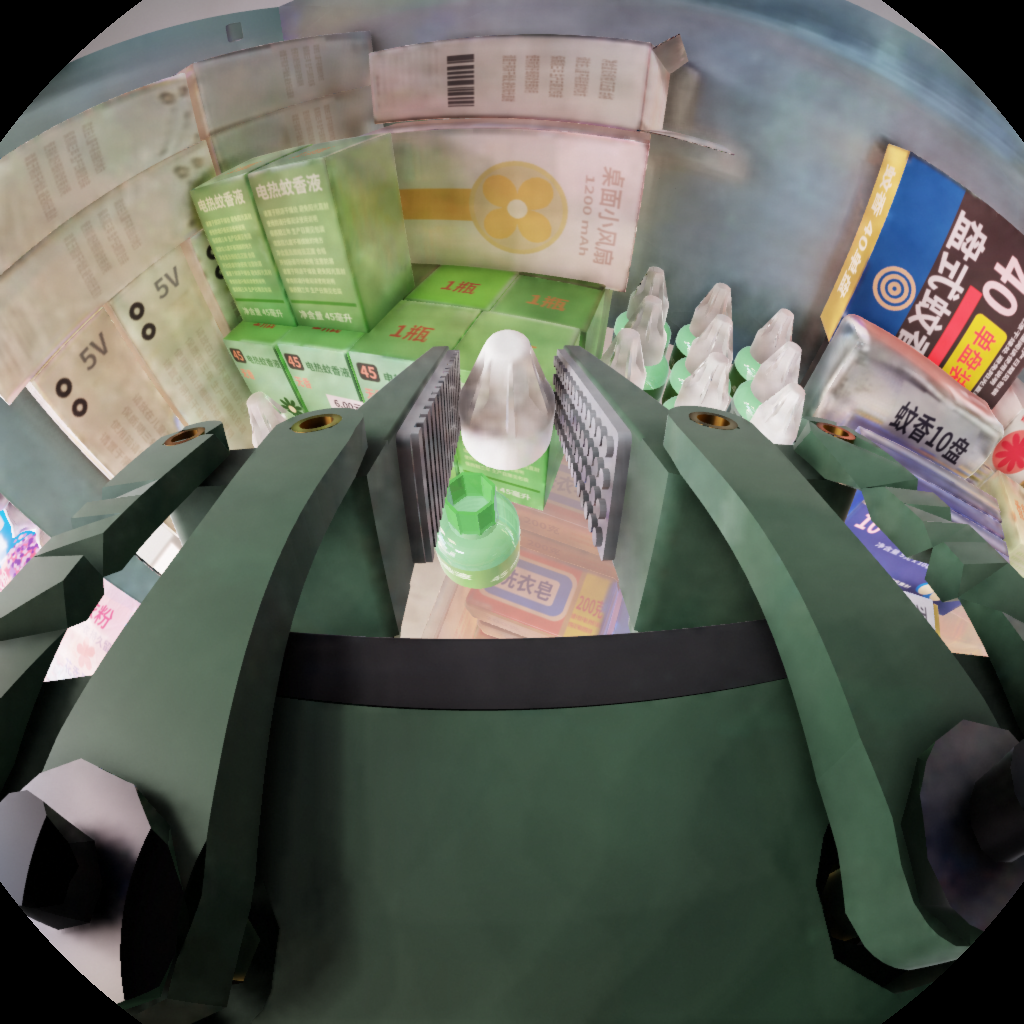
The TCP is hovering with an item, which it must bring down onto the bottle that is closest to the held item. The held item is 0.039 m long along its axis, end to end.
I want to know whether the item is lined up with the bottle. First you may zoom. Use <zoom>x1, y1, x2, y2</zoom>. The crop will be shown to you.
<zoom>310, 280, 670, 640</zoom>
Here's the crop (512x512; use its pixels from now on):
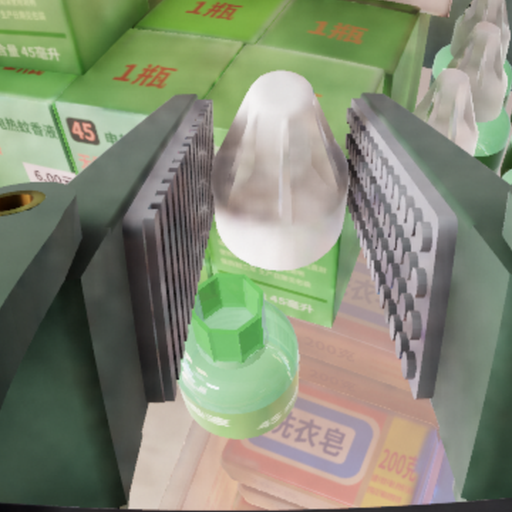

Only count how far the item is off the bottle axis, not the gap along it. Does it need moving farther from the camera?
Yes.

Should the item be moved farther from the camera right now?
Yes

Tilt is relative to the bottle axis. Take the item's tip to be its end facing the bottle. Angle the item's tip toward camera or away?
toward

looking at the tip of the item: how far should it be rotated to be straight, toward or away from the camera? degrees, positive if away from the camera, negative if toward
-13°

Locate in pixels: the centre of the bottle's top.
(226, 302)

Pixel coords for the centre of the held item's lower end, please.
(279, 212)

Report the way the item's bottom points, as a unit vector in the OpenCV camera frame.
[-0.02, 0.32, 0.95]

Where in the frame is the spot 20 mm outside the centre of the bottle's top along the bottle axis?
(219, 258)

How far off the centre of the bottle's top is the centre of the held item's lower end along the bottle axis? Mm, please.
45.2 mm

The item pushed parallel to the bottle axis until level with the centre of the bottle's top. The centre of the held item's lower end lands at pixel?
(283, 326)

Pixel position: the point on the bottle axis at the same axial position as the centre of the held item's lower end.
(208, 187)
